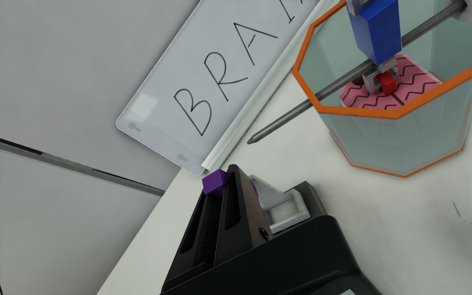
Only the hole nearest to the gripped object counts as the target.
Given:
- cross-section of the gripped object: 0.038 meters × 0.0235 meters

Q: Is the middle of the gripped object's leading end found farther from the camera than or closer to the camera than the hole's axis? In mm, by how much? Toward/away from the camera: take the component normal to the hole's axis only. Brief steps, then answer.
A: Leading end at [286, 213], hole at [285, 213]
Gap along the axis ≈ 2.8 mm
Pushed straight in, it lands at [287, 214]
Its miss has a component of 2.0 px closer to the camera
Scale that way ≈ 1.05 px/mm
Offset = 2.0 / 1.05 = 1.9 mm
Final answer: Closer, 1.9 mm

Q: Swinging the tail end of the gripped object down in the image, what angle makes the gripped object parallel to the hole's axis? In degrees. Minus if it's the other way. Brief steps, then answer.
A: Leading end at [286, 213]
50 mm back along its center line: [259, 201]
If it were straight, that would be at [258, 201]
The difference has a component of 0.2 px down in the image
At about 1.38 px/mm, that's 0.2 / 1.38 = 0.1 mm
Its tail end leans asin(0.1 / 50) = 0° that way
Final answer: 0

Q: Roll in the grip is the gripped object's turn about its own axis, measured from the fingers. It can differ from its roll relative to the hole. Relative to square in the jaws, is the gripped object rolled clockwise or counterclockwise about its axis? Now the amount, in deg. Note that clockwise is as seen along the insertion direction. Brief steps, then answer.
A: Across its leading end, its midline runs from [281, 201] to [291, 226]
Square in the fingers, that would run from [281, 201] to [291, 225]
So it's rolled about 2° clockwise
Final answer: Clockwise, 2°
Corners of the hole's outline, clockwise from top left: [262, 210], [299, 190], [312, 217], [271, 236]
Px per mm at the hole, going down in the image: 1.1
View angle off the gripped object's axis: 24°
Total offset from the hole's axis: 1.9 mm
